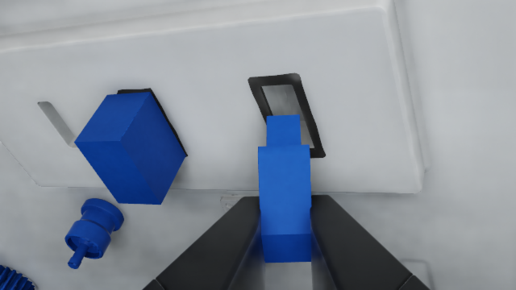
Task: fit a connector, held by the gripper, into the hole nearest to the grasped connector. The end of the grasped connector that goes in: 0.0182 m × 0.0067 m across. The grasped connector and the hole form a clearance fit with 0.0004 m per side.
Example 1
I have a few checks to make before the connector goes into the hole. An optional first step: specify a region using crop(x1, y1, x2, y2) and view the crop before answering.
crop(130, 0, 420, 290)
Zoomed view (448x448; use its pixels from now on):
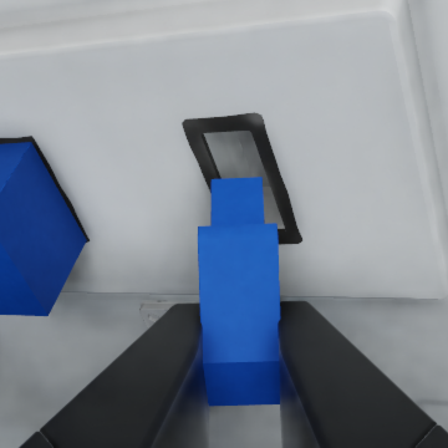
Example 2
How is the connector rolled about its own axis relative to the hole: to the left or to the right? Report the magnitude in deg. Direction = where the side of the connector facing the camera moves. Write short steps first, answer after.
Across its leading end, its midline runs from (215, 225) to (263, 223)
Matched to the hole, that would run from (216, 229) to (262, 219)
So it's rolled about 15° to the right
Final answer: Right, 15°
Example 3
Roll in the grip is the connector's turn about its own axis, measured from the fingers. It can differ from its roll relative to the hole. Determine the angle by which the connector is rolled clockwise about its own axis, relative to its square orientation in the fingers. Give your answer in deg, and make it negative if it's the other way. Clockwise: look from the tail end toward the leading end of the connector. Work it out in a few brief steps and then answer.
Across its leading end, its midline runs from (215, 225) to (263, 223)
Square in the fingers, that would run from (215, 225) to (263, 223)
So it's rolled about 0°
Final answer: 0
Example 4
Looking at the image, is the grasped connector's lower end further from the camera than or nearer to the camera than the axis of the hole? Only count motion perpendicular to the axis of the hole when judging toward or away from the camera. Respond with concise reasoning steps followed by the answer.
Leading end at (239, 224), hole at (244, 184)
Gap along the axis ≈ 5.2 mm
Pushed straight in, it lands at (248, 198)
Its miss has a component of 11.9 px further from the camera
Scale that way ≈ 4.84 px/mm
Offset = 11.9 / 4.84 = 2.5 mm
Final answer: Further
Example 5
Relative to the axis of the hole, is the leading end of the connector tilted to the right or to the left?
Left
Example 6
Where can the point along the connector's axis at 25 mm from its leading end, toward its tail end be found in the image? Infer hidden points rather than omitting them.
(243, 379)
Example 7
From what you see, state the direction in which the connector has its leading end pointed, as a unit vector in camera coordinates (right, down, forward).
[0.01, -0.74, 0.67]
